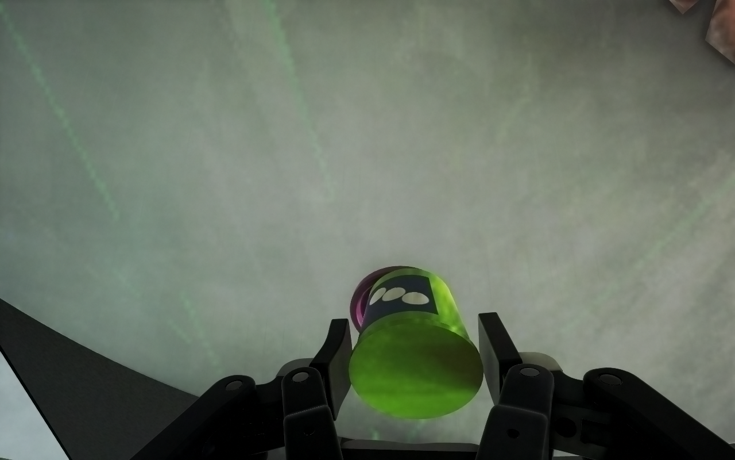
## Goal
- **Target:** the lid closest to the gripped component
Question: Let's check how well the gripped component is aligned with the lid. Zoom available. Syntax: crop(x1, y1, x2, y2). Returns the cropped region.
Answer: crop(310, 170, 520, 380)
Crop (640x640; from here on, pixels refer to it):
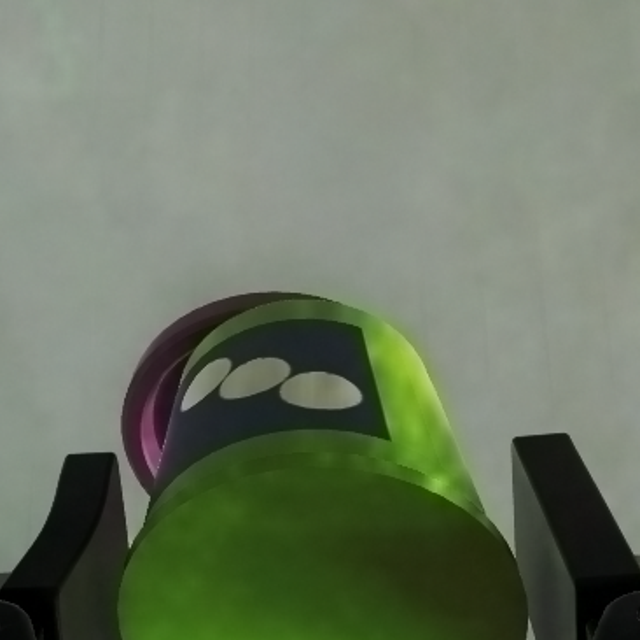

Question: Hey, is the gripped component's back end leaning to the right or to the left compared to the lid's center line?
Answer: Right

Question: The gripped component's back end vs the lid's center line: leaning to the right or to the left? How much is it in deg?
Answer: 5° right

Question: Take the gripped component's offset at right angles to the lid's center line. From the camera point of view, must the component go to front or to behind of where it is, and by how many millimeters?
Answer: To behind, 11.5 mm

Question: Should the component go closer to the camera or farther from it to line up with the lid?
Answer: Farther

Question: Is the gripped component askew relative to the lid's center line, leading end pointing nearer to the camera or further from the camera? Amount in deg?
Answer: 2° further

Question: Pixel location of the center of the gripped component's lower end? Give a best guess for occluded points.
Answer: x=303, y=396

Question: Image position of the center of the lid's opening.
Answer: x=276, y=442

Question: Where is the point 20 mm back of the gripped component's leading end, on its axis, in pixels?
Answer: x=303, y=481

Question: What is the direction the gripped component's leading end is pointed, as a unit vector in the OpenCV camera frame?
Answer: [0.09, -0.42, 0.90]

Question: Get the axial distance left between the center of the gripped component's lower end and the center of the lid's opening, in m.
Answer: 0.0023

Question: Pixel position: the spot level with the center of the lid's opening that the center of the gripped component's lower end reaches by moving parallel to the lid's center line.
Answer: x=304, y=387

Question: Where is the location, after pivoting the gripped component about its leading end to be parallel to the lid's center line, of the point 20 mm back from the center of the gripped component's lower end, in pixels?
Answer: x=291, y=484
